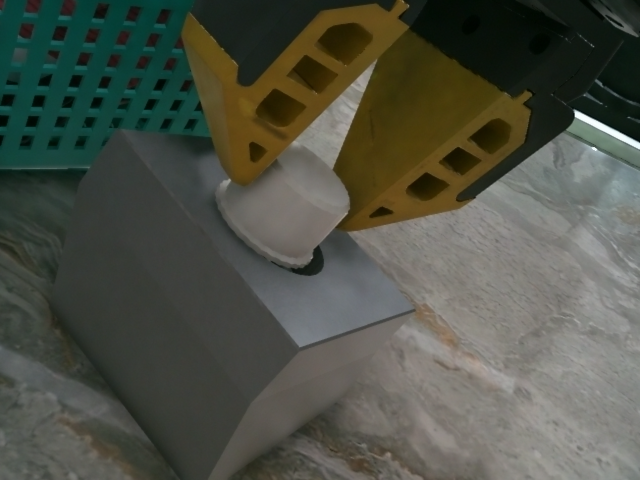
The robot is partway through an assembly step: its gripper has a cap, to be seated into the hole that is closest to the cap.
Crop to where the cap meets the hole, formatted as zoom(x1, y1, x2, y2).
zoom(120, 130, 340, 350)
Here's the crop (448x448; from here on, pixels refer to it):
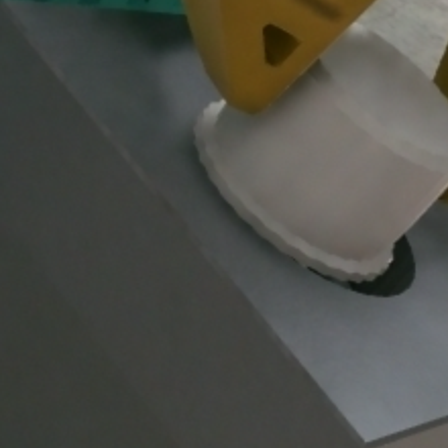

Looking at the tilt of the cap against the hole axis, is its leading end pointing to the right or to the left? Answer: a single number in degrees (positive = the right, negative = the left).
-1

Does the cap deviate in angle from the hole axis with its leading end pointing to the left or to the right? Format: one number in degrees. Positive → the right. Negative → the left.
-1

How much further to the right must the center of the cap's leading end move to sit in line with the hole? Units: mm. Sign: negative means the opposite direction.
2.7

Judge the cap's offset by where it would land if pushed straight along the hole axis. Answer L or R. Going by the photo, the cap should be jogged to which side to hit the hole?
R

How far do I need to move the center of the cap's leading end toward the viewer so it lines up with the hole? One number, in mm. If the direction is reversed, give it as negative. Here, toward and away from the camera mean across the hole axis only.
-3.9

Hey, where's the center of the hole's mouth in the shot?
[311, 200]

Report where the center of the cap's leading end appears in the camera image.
[292, 192]

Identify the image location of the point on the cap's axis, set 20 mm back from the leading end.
[383, 88]

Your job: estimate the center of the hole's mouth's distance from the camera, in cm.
23.2 cm

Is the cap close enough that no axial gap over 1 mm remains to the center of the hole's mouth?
yes

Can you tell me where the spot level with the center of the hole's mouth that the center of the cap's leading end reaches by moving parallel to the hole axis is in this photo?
[289, 197]
